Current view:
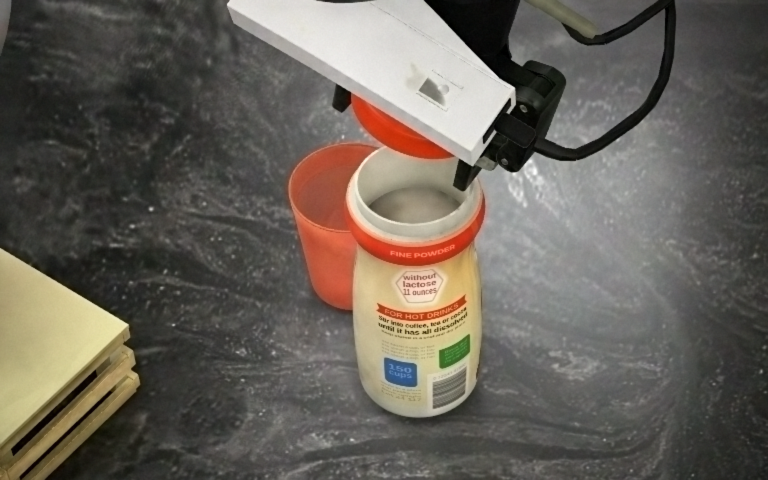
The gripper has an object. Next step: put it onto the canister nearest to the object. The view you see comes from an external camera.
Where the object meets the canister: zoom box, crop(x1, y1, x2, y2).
crop(230, 0, 530, 300)
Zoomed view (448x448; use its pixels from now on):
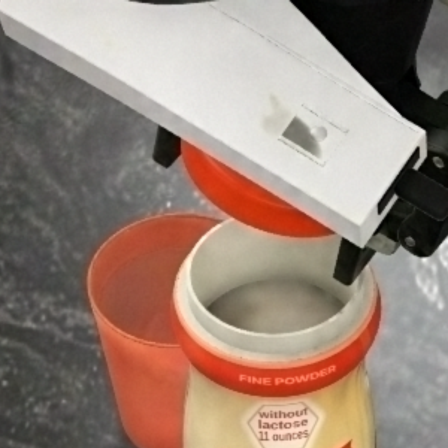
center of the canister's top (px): [274, 271]
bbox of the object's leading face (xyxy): [180, 89, 381, 238]
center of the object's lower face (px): [281, 162]
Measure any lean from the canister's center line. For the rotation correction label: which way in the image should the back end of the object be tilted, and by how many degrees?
Left, 16°
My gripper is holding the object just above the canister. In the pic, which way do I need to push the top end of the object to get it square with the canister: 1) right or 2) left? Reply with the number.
2
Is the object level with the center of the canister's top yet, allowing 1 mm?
no
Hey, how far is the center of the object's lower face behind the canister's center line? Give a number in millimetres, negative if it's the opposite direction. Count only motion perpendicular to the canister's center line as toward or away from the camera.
23
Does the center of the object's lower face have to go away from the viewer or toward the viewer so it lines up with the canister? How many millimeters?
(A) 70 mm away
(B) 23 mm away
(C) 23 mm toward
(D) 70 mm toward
C
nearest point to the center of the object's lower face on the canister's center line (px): [272, 208]
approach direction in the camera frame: [0.04, 0.67, 0.74]
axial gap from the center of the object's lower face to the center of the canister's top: 32 mm
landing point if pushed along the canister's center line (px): [283, 225]
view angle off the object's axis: 48°
